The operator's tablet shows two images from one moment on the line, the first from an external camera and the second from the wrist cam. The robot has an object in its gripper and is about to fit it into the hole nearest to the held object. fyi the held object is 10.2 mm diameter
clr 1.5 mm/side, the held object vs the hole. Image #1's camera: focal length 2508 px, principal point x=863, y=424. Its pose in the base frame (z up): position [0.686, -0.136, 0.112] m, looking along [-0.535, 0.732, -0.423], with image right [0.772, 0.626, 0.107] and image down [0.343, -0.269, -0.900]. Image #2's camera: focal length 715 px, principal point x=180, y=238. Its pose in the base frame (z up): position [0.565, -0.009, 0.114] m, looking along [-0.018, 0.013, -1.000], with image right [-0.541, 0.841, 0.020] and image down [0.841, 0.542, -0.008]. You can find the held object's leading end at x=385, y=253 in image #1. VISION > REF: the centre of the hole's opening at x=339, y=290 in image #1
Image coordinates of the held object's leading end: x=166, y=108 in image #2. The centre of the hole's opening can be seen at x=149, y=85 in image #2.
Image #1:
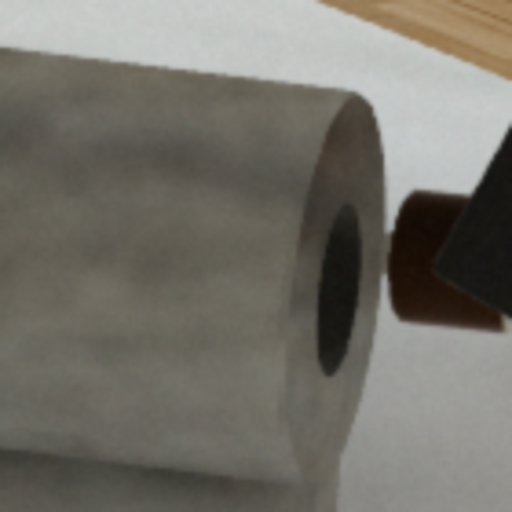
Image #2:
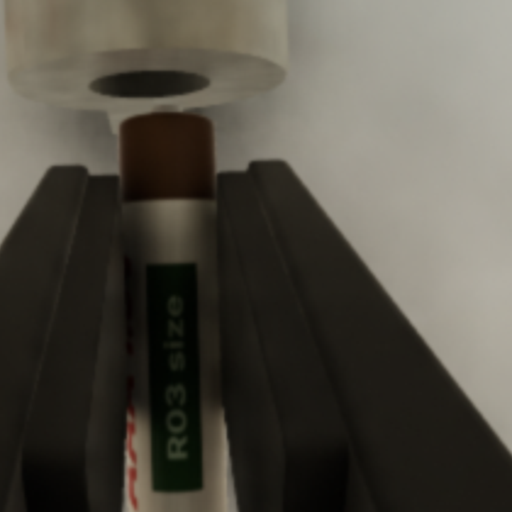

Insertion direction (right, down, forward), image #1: [-0.99, -0.12, 0.01]
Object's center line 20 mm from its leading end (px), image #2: x=171, y=299
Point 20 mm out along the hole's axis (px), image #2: x=157, y=269
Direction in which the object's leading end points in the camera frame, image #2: [-0.03, -1.00, 0.03]
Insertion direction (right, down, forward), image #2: [-0.04, -1.00, 0.01]
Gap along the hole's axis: 0.31 cm
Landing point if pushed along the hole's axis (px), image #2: x=164, y=78
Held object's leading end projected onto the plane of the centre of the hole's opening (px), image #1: x=345, y=248
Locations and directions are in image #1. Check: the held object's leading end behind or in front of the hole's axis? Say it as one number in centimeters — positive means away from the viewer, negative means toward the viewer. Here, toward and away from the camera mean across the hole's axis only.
0.04
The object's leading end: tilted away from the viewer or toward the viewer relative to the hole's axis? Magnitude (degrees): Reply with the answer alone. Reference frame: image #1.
1.1° away
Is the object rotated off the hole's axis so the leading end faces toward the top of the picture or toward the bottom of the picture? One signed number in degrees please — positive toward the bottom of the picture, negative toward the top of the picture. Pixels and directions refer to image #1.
0.6
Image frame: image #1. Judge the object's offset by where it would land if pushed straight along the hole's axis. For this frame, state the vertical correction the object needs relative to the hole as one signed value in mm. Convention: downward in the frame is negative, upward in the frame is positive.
-3.2 mm
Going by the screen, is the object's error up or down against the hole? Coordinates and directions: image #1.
The error is up on the screen.
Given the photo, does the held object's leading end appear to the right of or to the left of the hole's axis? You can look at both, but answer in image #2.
Right
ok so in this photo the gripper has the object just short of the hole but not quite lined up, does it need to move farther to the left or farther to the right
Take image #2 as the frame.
farther to the left
